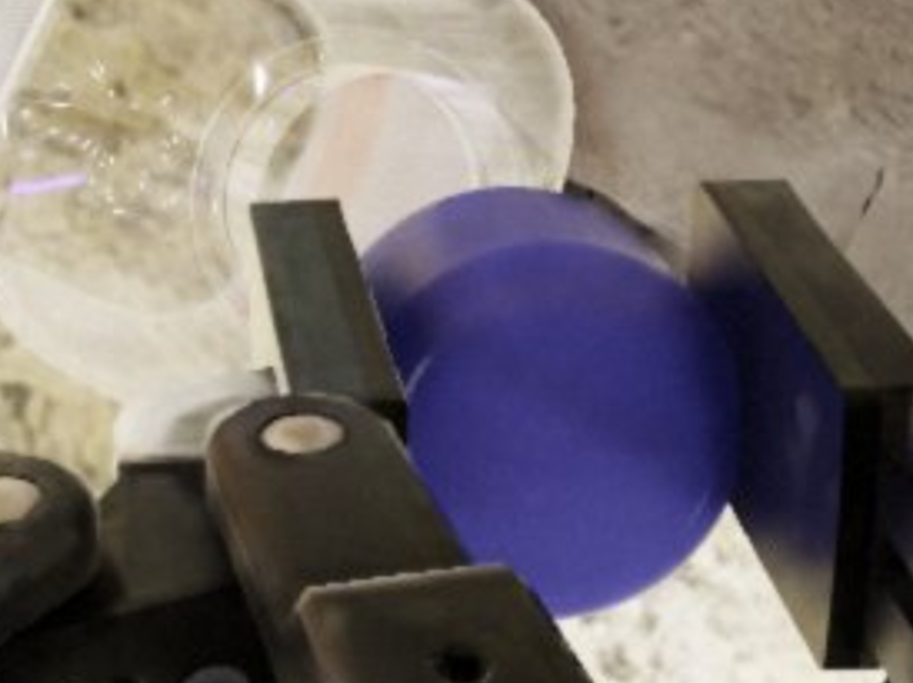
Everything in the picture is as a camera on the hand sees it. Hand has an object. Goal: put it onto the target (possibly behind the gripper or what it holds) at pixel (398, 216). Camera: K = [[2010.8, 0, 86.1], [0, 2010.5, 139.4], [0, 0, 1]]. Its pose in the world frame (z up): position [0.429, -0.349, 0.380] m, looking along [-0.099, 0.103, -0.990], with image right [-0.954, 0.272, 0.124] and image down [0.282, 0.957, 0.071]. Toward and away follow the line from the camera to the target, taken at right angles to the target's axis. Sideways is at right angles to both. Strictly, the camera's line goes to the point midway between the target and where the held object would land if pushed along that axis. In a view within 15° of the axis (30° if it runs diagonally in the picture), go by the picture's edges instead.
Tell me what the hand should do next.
Tilt the object's rear end 11° up in the image and 2° away from the camera, pivoting on its leading end. Shift the object 7.7 mm up in the image and 11.1 mm toward the camera. Then slide it straight on.

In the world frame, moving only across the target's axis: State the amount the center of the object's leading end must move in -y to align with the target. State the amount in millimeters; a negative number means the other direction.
+13.1

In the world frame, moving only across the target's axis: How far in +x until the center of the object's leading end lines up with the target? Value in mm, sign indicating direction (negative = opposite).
+3.1

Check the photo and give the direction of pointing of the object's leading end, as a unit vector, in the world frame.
[-0.15, -0.11, -0.98]

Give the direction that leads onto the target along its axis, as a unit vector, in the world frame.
[0.00, 0.00, -1.00]
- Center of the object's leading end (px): (501, 364)
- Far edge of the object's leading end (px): (662, 442)
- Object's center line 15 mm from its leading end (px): (542, 428)
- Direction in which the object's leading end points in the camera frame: [0.00, -0.22, 0.98]
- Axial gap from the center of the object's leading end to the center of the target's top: 8.6 mm
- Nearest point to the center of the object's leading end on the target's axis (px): (427, 227)
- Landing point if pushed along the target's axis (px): (470, 347)
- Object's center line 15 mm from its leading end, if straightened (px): (565, 400)
